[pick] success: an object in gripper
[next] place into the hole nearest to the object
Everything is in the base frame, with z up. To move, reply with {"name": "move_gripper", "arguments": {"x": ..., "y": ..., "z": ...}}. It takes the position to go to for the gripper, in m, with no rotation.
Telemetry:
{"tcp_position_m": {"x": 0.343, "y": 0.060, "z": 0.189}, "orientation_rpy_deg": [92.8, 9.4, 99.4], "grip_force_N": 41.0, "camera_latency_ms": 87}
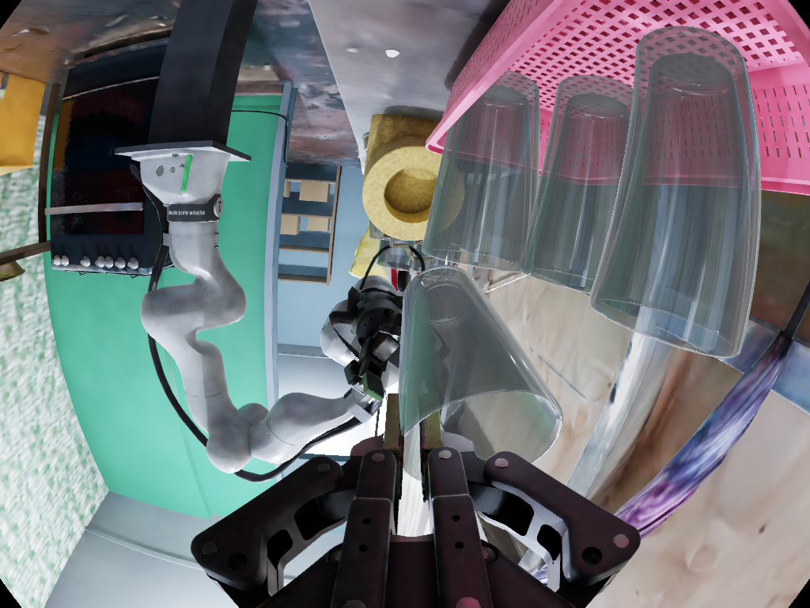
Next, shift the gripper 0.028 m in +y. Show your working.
Now at {"x": 0.343, "y": 0.060, "z": 0.189}
Move by {"x": 0.000, "y": 0.028, "z": 0.000}
x: 0.343 + 0.000 = 0.343
y: 0.060 + 0.028 = 0.088
z: 0.189 + 0.000 = 0.189
=> {"name": "move_gripper", "arguments": {"x": 0.343, "y": 0.088, "z": 0.189}}
